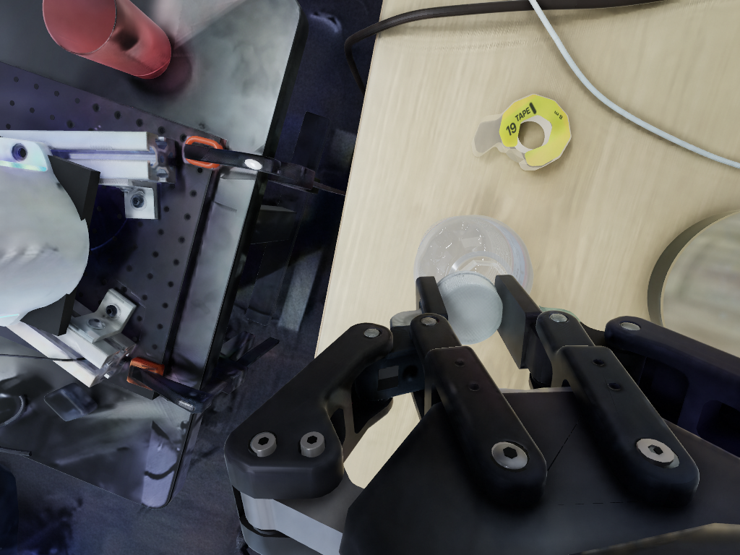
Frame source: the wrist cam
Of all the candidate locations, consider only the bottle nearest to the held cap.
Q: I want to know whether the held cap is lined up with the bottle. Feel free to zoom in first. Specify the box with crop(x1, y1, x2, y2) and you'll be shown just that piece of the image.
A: crop(370, 200, 530, 360)
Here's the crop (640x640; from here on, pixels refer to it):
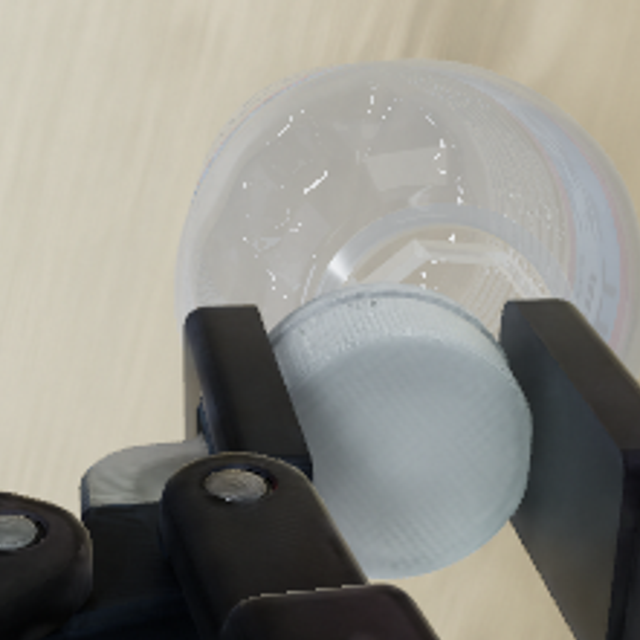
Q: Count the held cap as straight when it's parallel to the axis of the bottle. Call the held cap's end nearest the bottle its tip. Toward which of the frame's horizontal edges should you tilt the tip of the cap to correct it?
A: Toward the bottom edge
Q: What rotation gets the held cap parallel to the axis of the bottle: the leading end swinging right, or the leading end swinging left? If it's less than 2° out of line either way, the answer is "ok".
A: Right
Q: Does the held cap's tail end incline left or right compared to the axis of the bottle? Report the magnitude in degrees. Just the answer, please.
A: Right, 6°
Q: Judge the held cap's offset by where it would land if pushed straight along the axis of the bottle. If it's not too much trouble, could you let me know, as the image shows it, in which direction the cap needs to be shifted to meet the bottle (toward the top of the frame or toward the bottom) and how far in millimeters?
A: Toward the top of the frame, 5.0 mm
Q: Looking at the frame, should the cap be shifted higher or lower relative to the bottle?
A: Higher
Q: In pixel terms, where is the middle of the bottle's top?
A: [454, 349]
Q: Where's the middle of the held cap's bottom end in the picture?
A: [372, 409]
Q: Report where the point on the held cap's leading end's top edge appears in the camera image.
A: [384, 280]
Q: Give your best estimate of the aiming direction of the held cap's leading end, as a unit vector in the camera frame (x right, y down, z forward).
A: [0.02, -0.37, 0.93]
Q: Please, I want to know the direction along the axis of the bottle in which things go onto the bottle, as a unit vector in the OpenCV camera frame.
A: [0.14, -0.14, 0.98]
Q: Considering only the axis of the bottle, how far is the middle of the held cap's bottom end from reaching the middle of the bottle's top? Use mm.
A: Hard to tell from nearly end-on: about 0 to 18 mm. A side view would help.
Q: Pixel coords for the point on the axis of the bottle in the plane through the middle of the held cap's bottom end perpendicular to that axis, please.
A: [466, 364]
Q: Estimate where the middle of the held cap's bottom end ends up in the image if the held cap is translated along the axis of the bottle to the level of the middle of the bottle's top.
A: [365, 392]
